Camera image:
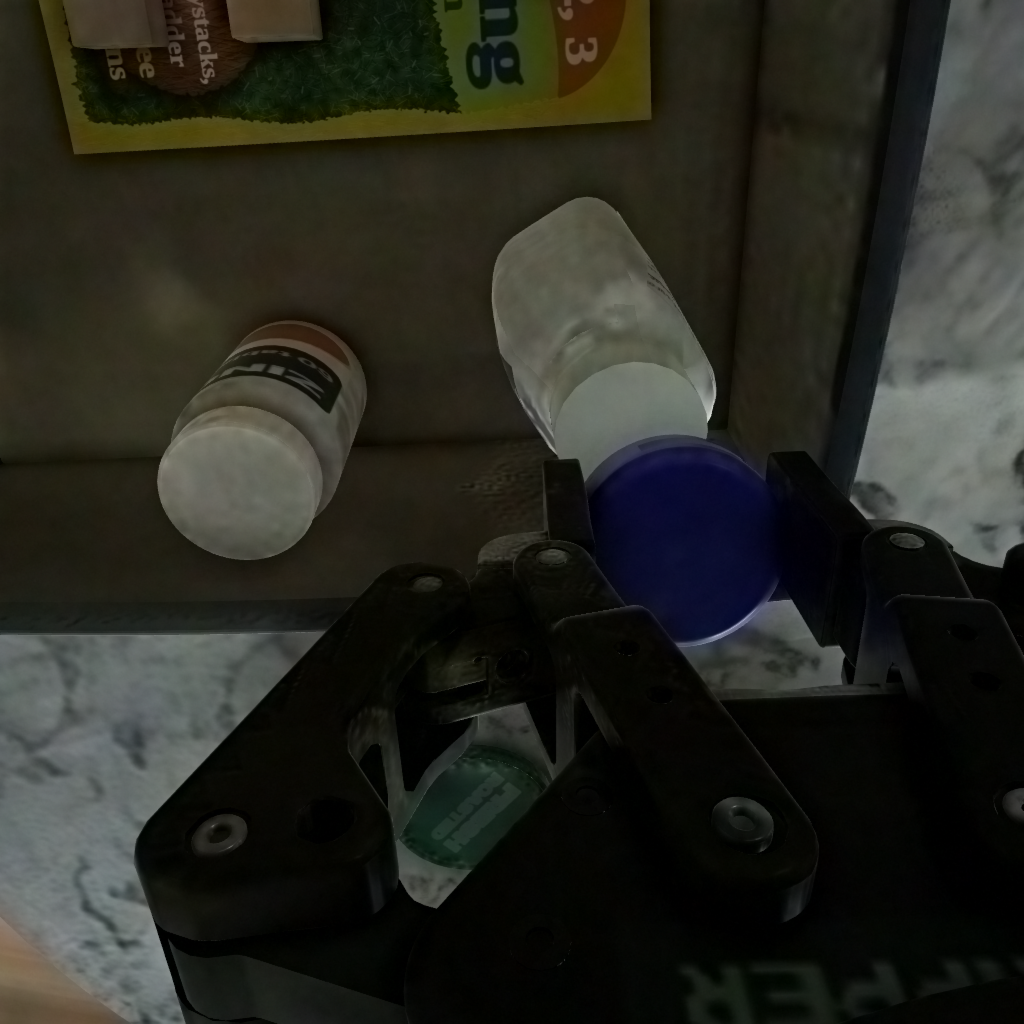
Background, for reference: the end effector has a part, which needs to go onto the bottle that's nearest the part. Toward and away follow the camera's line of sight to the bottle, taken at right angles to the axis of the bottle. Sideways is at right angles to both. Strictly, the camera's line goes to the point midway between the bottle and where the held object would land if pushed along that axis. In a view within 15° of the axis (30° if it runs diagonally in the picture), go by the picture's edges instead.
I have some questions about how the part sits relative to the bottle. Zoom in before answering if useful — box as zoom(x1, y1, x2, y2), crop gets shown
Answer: zoom(430, 210, 870, 650)
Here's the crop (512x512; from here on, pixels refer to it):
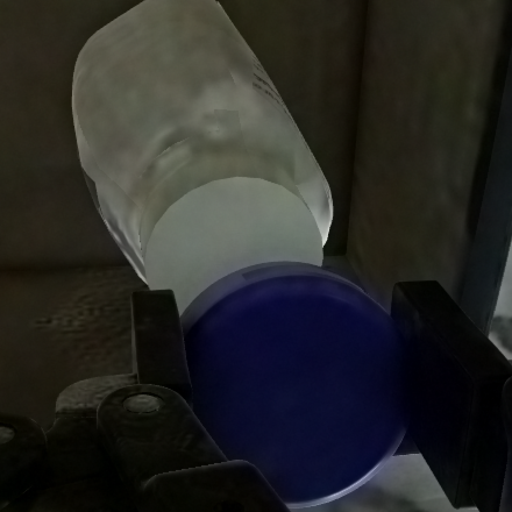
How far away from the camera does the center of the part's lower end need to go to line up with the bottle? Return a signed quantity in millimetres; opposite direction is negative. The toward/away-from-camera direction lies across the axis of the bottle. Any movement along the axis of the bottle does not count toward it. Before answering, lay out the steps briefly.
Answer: Leading end at (276, 369), bottle at (234, 261)
Gap along the axis ≈ 34.6 mm
Pushed straight on, it lands at (245, 286)
Its miss has a component of 27.7 px farther from the camera
Scale that way ≈ 4.38 px/mm
Offset = 27.7 / 4.38 = 6.3 mm
Answer: -6.3
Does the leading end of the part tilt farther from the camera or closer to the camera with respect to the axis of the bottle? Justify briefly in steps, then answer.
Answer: If it were straight, the part would be seen about 32° from end-on
It's seen about 19° from end-on
Its rear end leans 32 - 19 = 13° closer to the camera, so its leading end points farther from the camera
Answer: farther
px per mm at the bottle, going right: 5.0
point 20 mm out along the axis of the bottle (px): (249, 304)
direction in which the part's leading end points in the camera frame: [0.00, -0.26, 0.97]
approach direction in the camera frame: [-0.02, -0.48, 0.88]
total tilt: 14 degrees
